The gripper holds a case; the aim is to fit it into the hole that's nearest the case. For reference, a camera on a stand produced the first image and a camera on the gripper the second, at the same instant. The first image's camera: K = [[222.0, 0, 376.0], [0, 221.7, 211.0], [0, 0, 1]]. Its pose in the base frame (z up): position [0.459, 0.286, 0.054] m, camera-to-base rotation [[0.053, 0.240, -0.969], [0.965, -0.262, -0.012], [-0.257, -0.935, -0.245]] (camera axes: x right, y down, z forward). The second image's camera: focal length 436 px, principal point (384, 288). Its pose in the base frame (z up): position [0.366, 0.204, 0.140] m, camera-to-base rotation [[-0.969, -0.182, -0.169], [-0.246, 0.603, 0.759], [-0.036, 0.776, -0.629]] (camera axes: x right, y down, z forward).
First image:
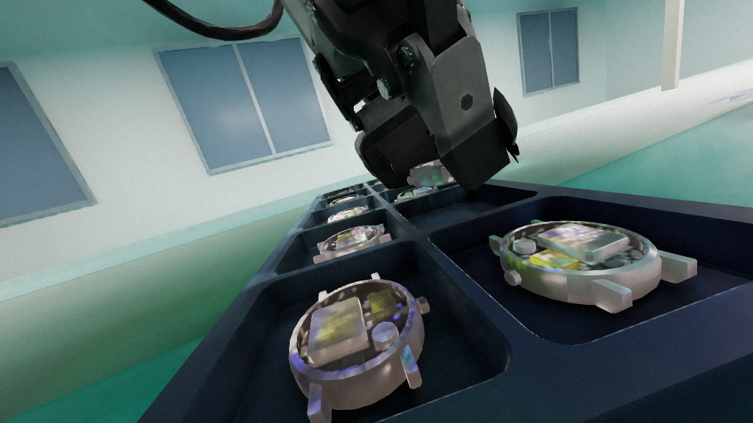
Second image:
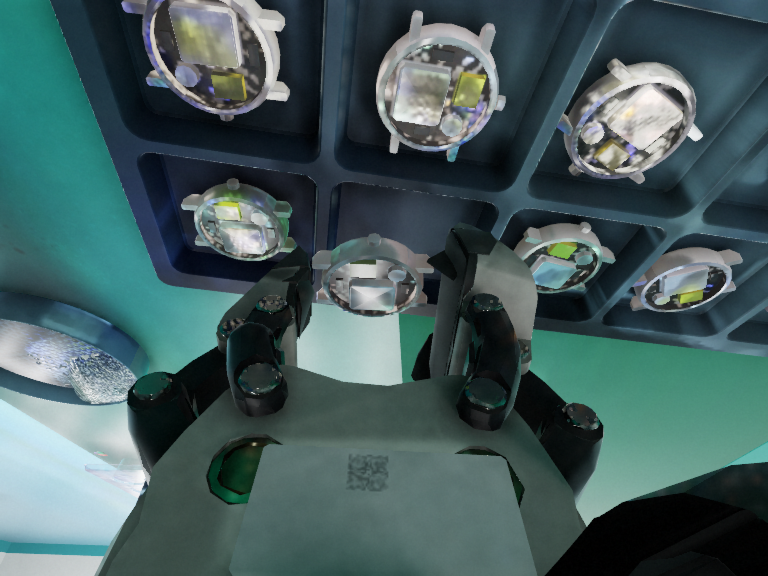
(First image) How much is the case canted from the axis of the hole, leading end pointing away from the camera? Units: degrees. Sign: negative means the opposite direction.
-1

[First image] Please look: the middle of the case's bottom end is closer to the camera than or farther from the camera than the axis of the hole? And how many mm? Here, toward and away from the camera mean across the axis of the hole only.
13.7 mm closer
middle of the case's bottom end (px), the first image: (448, 178)
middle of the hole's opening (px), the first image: (452, 200)
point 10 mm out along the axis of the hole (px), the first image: (449, 184)
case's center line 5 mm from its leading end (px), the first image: (446, 169)
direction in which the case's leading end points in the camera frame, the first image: [0.26, 0.94, 0.22]
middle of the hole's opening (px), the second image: (403, 252)
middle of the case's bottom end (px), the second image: (373, 269)
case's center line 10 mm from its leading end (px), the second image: (372, 289)
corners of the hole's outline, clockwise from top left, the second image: (333, 179), (503, 204), (454, 306), (324, 290)
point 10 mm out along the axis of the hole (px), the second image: (402, 271)
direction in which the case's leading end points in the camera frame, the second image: [0.01, -0.78, 0.63]
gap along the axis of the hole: 16.0 mm
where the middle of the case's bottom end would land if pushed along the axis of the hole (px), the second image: (375, 238)
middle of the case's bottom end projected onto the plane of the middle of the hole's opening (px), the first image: (453, 207)
